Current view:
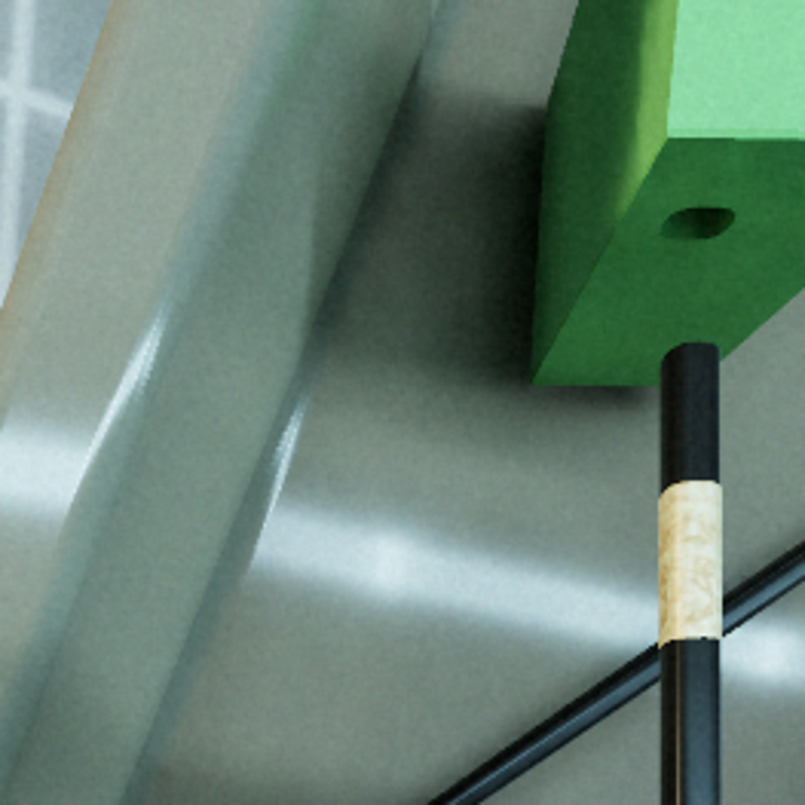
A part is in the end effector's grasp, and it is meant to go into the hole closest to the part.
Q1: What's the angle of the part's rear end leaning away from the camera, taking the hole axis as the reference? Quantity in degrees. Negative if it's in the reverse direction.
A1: -13
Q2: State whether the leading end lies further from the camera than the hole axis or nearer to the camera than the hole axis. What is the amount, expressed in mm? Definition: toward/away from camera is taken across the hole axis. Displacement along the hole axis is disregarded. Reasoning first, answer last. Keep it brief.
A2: Leading end at (689, 354), hole at (696, 224)
Gap along the axis ≈ 13.4 mm
Pushed straight in, it lands at (700, 241)
Its miss has a component of 17.5 px further from the camera
Scale that way ≈ 3.63 px/mm
Offset = 17.5 / 3.63 = 4.8 mm
=> 4.8 mm further
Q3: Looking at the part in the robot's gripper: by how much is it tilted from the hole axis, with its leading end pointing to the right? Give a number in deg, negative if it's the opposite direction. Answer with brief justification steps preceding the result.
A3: Leading end at (689, 354)
50 mm back along its center line: (690, 722)
If it were straight, that would be at (651, 727)
The difference has a component of 36.4 px to the right
At about 7.42 px/mm, that's 36.4 / 7.42 = 4.9 mm
Its rear end leans asin(4.9 / 50) = 6° that way, so its leading end points to the left
=> -6
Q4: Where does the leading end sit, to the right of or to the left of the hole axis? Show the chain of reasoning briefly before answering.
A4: Leading end at (689, 354), hole at (696, 224)
Gap along the axis ≈ 13.4 mm
Pushed straight in, it lands at (700, 241)
Its miss has a component of 5.5 px to the right
Scale that way ≈ 8.31 px/mm
Offset = 5.5 / 8.31 = 0.7 mm
=> Right
